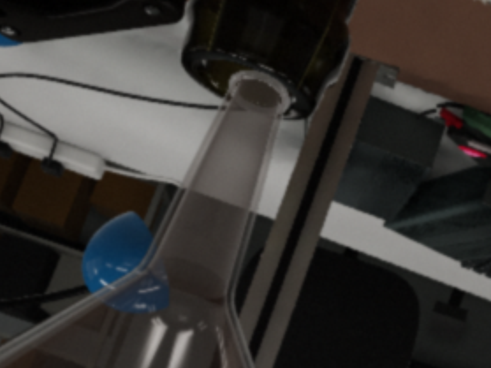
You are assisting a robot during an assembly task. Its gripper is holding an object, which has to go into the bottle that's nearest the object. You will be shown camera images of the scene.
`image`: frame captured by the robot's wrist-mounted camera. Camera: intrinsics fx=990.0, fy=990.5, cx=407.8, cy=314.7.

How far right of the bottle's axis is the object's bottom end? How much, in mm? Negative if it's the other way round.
2.5
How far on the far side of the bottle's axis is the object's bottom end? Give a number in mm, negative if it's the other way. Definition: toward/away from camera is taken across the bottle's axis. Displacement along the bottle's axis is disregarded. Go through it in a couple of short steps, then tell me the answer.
Leading end at x=260, y=90, bottle at x=247, y=86
Gap along the axis ≈ 2.4 mm
Pushed straight in, it lands at x=264, y=79
Its miss has a component of 13.5 px closer to the camera
Scale that way ≈ 1.76 px/mm
Offset = 13.5 / 1.76 = 7.7 mm
Final answer: -7.7
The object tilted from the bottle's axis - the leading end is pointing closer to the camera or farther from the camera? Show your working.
If it were straight, the object would be seen about 70° from end-on
It's seen about 54° from end-on
Its rear end leans 70 - 54 = 16° closer to the camera, so its leading end points farther from the camera
Final answer: farther
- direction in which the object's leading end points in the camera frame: [0.23, -0.87, 0.44]
